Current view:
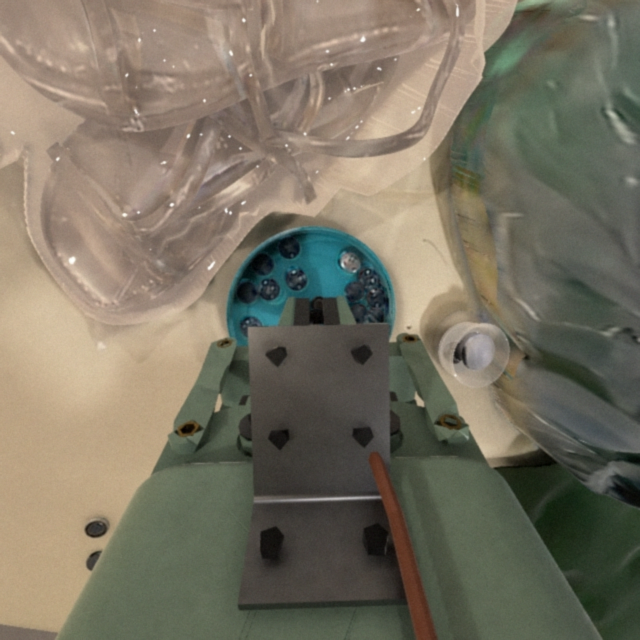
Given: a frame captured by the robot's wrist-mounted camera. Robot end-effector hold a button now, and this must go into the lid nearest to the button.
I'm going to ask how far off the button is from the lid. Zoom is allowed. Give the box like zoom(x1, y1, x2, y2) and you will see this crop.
zoom(100, 150, 430, 480)
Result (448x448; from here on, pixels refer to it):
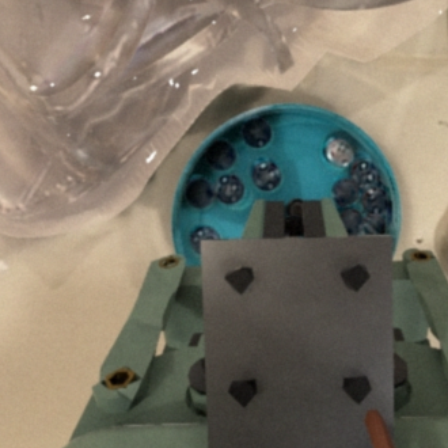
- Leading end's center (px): (293, 227)
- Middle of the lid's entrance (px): (293, 224)
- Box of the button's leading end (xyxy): [278, 214, 309, 240]
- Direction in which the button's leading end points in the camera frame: [-0.03, -0.54, 0.84]
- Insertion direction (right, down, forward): [-0.22, -0.18, 0.96]
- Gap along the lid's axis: 5.5 mm
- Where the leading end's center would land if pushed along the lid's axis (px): (291, 225)
